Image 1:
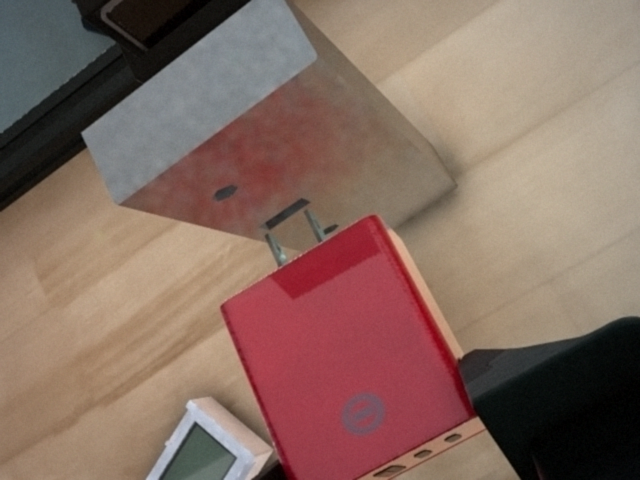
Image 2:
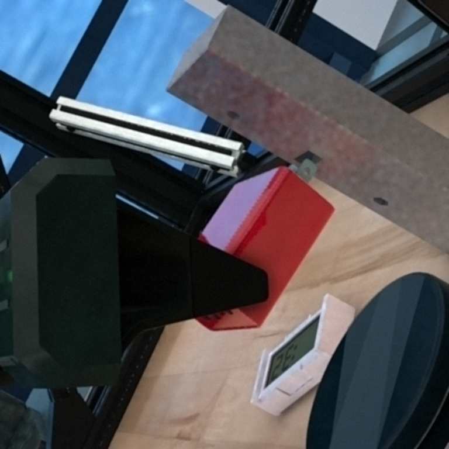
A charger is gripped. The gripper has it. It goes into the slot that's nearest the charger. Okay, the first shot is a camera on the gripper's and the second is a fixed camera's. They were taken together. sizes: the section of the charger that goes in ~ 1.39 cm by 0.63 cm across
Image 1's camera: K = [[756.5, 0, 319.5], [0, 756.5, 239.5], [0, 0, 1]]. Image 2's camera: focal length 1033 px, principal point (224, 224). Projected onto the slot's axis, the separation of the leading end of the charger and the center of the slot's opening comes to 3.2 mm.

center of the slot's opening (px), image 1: (285, 214)
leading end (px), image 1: (289, 224)
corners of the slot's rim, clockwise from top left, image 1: (258, 227), (301, 197), (311, 201), (269, 230)
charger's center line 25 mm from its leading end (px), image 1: (325, 301)
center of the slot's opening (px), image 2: (308, 159)
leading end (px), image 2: (304, 165)
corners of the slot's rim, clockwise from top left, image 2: (293, 159), (308, 150), (323, 159), (308, 167)
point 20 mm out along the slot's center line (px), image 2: (289, 202)
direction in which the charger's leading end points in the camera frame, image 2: [0.53, -0.78, 0.34]
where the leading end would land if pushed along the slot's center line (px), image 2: (307, 158)
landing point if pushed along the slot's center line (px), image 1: (284, 214)

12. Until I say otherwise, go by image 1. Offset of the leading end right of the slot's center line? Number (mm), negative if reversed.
-0.2

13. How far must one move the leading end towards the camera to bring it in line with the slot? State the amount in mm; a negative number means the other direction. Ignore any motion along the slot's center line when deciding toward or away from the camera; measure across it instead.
-0.4

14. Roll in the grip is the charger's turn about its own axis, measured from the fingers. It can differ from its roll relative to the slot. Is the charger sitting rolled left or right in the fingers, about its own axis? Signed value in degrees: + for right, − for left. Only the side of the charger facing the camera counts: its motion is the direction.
+2

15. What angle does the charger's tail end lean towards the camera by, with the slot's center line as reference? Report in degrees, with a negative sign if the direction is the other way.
+9

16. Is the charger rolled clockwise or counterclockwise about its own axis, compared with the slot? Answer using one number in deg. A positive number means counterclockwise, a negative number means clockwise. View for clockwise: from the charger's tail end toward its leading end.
-4

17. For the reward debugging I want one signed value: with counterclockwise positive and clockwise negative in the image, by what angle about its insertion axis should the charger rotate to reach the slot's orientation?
4°
